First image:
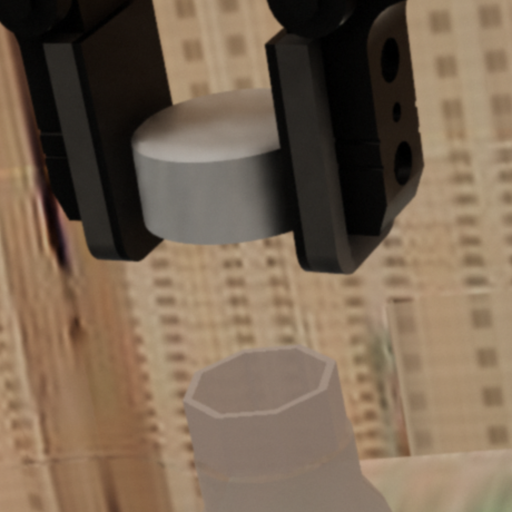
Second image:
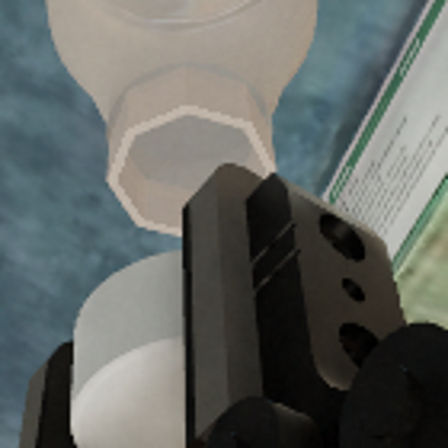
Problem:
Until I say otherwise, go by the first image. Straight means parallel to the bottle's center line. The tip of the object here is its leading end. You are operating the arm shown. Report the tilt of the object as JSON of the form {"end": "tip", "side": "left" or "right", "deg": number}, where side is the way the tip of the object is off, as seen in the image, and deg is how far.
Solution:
{"end": "tip", "side": "left", "deg": 3}
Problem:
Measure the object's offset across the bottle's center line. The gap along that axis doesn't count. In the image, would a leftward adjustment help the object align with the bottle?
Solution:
Yes
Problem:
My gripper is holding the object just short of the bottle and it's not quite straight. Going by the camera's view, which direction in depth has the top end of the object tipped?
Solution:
Away from the camera
